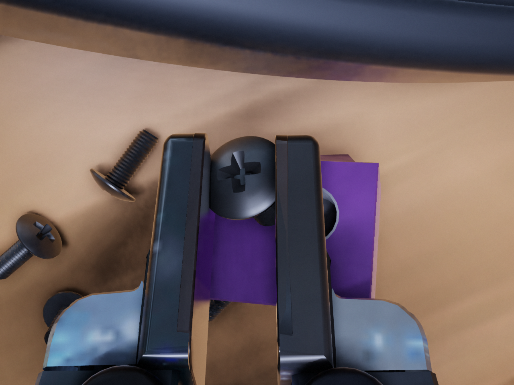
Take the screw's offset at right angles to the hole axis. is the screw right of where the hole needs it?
no

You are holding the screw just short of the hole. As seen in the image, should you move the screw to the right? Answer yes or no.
Yes

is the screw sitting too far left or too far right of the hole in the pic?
too far left

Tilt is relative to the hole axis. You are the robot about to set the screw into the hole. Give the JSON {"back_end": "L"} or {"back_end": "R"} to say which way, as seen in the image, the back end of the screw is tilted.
{"back_end": "L"}

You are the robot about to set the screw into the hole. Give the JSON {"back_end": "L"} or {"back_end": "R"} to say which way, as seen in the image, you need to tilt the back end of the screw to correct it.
{"back_end": "R"}

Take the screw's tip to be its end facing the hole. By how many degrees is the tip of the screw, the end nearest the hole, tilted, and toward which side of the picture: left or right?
6° to the right

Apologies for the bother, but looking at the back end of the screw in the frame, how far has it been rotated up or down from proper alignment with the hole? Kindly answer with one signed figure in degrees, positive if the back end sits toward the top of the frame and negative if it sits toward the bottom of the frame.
+13°

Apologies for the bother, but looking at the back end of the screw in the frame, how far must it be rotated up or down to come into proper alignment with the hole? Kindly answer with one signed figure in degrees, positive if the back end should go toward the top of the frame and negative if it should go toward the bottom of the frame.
-13°
